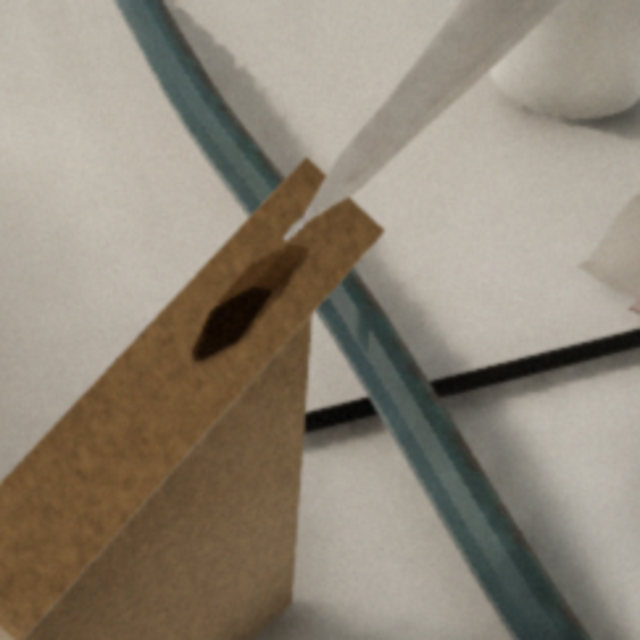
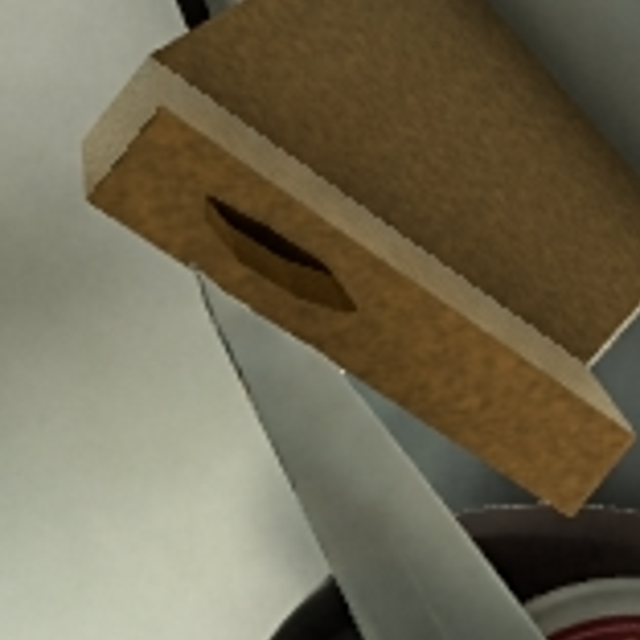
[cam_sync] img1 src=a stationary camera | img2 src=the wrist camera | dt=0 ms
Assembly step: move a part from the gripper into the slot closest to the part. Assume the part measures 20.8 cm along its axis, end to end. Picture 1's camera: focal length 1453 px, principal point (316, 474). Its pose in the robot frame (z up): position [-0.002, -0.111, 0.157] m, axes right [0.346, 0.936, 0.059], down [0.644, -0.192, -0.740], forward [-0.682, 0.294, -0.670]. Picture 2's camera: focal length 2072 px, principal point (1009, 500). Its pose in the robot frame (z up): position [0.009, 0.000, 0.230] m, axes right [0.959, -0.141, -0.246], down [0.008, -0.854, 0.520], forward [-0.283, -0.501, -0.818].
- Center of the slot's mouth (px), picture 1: (248, 299)
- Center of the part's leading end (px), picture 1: (343, 177)
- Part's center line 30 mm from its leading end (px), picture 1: (467, 41)
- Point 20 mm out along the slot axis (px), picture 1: (308, 230)
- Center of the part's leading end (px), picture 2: (262, 320)
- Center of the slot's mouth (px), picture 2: (278, 260)
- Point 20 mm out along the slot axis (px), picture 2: (300, 321)
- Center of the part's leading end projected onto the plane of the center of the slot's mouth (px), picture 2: (239, 245)
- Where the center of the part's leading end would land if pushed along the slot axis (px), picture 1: (264, 268)
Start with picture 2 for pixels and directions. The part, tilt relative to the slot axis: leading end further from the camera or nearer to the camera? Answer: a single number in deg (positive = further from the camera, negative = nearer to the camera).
-4
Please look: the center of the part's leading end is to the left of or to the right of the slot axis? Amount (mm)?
Left, 2.9 mm
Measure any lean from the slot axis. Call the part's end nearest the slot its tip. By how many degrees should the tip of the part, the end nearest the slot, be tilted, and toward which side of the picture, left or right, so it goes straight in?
4° to the right
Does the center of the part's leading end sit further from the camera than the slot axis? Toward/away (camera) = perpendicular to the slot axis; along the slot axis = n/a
No
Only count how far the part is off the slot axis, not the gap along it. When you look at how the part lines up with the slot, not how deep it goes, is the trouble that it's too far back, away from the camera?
No
